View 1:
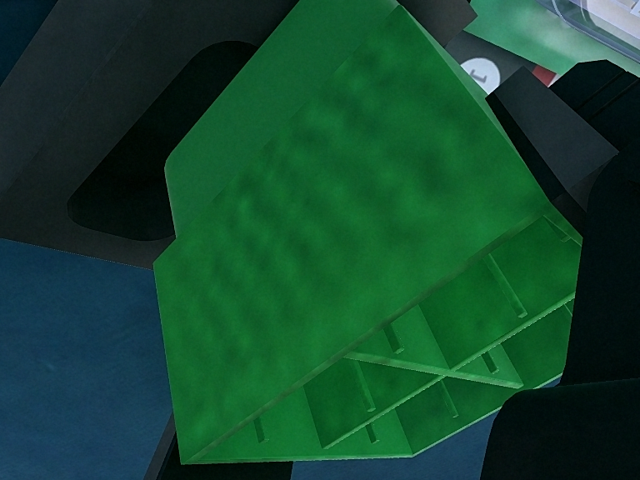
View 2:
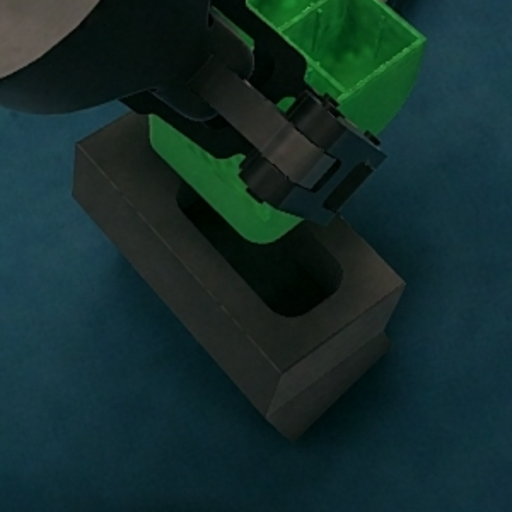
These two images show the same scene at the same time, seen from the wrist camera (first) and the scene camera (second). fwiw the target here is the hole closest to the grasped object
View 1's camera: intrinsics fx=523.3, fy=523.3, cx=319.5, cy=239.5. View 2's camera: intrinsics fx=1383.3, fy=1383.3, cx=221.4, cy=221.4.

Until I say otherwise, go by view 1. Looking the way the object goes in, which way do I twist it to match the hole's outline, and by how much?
Clockwise, 2°
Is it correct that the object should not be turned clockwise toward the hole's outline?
No
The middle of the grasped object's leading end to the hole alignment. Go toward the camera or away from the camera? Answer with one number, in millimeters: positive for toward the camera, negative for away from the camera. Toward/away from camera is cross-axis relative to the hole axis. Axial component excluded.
-8.2
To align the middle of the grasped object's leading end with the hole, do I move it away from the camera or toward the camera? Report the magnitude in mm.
away, 8.2 mm
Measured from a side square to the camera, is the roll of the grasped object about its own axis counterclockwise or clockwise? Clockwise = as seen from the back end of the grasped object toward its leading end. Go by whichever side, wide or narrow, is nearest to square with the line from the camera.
counterclockwise
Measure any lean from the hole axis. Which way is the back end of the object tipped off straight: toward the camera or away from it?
The back end is tipped toward the camera.
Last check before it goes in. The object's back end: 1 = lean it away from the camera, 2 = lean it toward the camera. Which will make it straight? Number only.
1
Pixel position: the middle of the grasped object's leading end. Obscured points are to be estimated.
(286, 109)
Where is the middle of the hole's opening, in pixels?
(186, 158)
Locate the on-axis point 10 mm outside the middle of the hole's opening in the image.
(194, 193)
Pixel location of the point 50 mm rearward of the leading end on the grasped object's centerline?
(371, 314)
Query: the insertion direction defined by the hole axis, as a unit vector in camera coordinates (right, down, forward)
[-0.31, -0.81, 0.50]
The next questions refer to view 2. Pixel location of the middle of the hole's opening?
(258, 235)
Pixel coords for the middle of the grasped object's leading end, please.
(230, 169)
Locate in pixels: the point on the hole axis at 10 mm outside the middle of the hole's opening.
(263, 219)
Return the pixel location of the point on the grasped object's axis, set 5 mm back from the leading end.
(230, 161)
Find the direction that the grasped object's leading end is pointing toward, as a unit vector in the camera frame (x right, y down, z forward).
[-0.03, 0.51, 0.86]
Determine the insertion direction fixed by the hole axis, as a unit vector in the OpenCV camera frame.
[-0.12, 0.52, 0.85]
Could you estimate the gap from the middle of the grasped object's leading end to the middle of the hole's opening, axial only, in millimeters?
2.5 mm
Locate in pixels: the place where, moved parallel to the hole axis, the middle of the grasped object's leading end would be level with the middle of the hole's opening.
(229, 173)
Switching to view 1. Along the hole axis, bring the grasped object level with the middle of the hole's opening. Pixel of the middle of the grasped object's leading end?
(283, 101)
